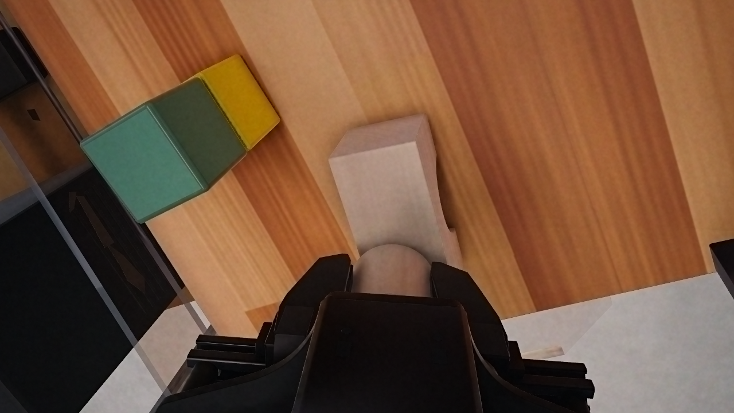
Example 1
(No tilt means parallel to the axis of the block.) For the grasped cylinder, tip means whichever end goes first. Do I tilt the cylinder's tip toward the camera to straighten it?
Yes.
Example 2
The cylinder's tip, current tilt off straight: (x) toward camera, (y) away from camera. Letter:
y
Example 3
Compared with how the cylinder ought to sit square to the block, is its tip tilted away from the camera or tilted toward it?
Away from the camera
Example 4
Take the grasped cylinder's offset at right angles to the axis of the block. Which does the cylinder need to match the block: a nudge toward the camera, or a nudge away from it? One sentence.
It needs a nudge toward the camera.
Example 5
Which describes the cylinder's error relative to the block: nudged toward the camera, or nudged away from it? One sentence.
It's nudged away from the camera.
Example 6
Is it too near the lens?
No
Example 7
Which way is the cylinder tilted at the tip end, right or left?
Left
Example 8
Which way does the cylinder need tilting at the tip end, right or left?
Right
